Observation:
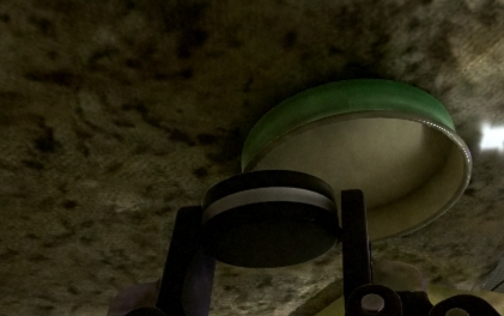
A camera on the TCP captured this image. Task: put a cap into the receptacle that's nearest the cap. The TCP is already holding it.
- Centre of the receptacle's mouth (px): x=354, y=194
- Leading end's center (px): x=268, y=202
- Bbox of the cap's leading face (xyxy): [201, 168, 335, 229]
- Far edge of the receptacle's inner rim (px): x=354, y=246
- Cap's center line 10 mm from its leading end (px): x=270, y=232
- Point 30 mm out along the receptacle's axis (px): x=369, y=280
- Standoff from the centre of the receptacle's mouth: 4.6 mm
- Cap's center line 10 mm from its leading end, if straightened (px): x=271, y=231
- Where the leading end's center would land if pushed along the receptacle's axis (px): x=267, y=189
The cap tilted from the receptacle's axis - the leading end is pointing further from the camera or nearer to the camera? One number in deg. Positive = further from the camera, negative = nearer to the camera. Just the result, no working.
-6
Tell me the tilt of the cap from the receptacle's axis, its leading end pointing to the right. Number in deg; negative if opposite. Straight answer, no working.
+1
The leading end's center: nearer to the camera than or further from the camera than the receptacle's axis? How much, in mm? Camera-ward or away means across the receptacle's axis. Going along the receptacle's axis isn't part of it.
8.7 mm nearer
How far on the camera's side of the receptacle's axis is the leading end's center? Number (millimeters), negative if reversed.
+8.7
